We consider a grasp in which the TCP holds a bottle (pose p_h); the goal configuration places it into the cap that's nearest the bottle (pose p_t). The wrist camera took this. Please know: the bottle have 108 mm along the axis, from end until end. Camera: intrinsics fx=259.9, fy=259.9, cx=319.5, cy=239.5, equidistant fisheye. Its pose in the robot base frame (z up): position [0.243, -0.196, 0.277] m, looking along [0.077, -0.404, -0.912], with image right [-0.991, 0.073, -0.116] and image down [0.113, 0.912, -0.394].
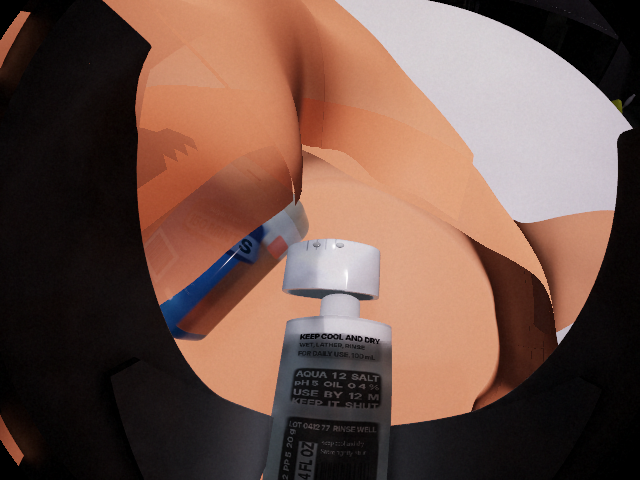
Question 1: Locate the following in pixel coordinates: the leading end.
[340, 302]
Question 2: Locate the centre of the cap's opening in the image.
[329, 294]
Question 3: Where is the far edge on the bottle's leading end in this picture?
[339, 310]
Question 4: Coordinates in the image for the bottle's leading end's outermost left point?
[320, 301]
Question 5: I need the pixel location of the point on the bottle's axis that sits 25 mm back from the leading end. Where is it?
[336, 355]
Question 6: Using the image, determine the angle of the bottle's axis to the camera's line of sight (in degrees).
64
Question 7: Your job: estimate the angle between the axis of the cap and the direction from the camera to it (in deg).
80
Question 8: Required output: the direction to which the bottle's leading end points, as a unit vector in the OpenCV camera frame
[0.10, -0.77, 0.63]
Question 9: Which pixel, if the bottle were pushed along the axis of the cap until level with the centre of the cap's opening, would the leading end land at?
[341, 295]
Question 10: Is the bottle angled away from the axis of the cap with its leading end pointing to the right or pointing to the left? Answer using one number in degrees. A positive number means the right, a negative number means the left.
0
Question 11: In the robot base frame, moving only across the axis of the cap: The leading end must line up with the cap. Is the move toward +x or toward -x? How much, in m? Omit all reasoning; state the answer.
0.0054 m +x
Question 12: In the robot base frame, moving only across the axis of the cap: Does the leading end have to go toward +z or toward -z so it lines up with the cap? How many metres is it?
Unclear from this view: somewhere between 0.0080 m -z and 0.0020 m +z. A closer look or another angle would help.
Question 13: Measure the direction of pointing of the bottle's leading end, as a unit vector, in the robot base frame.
[-0.14, -0.95, -0.28]
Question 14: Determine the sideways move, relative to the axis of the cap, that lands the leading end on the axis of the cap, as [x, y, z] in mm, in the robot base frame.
[5.4, -1.0, -1.4]
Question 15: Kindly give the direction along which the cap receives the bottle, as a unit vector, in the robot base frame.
[-0.17, -0.98, 0.01]
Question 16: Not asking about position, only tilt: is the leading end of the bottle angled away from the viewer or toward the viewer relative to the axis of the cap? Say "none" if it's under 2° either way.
Away
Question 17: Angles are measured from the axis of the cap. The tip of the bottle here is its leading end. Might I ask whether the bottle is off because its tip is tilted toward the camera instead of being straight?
No
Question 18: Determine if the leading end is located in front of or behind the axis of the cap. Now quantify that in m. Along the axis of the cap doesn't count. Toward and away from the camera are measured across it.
Can't tell exactly from this view: probably between 0.0060 m in front and 0.0050 m behind. A closer look or another angle would help.
